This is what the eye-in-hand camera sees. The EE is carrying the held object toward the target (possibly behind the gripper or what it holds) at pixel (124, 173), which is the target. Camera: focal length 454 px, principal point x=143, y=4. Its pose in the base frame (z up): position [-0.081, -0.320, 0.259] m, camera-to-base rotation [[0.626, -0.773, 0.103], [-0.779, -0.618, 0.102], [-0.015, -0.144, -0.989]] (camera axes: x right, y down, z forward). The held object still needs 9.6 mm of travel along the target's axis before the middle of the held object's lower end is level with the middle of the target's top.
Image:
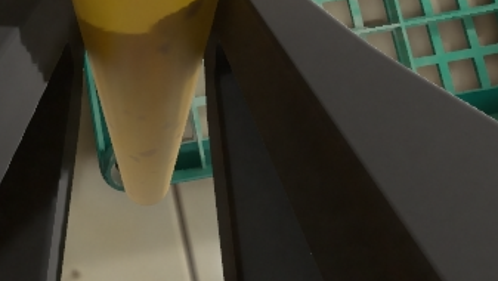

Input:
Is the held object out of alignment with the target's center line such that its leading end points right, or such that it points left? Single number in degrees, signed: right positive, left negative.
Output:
0
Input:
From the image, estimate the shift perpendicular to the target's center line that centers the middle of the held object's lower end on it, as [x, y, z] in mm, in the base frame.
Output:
[-5.5, 8.8, 0.0]
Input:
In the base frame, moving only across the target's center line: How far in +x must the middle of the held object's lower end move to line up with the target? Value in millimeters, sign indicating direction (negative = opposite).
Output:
-5.5
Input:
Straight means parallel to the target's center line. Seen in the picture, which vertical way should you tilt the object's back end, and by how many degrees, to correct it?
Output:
Down, 22°
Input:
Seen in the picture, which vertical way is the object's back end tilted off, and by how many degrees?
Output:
Up, 22°
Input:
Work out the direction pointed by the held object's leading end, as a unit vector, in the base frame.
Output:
[-0.29, -0.23, -0.93]
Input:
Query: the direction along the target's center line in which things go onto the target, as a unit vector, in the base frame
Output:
[0.00, 0.00, -1.00]
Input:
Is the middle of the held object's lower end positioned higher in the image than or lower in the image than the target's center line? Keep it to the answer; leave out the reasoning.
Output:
lower
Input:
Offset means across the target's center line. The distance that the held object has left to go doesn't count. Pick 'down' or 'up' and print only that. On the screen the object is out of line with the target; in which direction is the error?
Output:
down
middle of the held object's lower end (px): x=146, y=181
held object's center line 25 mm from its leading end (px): x=146, y=170
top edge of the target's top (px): x=124, y=155
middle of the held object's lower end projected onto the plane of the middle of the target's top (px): x=146, y=176
